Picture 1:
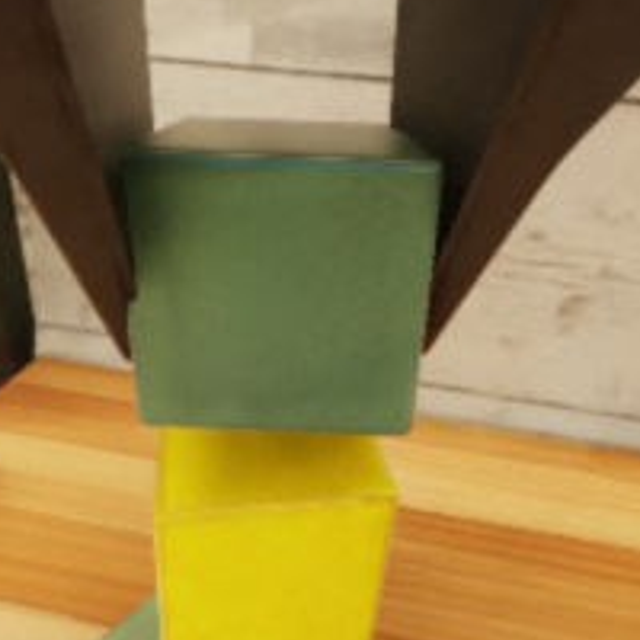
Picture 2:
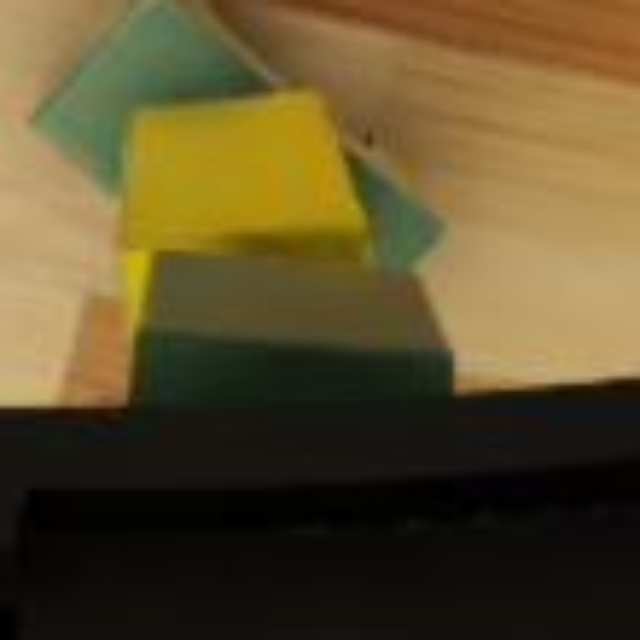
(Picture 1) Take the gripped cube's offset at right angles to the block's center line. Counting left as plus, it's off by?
-1.7 mm
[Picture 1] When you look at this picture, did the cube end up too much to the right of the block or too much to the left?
right
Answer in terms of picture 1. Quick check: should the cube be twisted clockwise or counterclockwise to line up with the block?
counterclockwise
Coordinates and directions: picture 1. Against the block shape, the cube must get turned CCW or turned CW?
CCW
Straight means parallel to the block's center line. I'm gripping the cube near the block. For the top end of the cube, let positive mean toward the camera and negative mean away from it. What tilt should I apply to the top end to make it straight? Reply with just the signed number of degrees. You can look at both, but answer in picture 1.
5
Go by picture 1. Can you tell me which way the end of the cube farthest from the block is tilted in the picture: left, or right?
Left
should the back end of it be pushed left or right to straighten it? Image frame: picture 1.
right
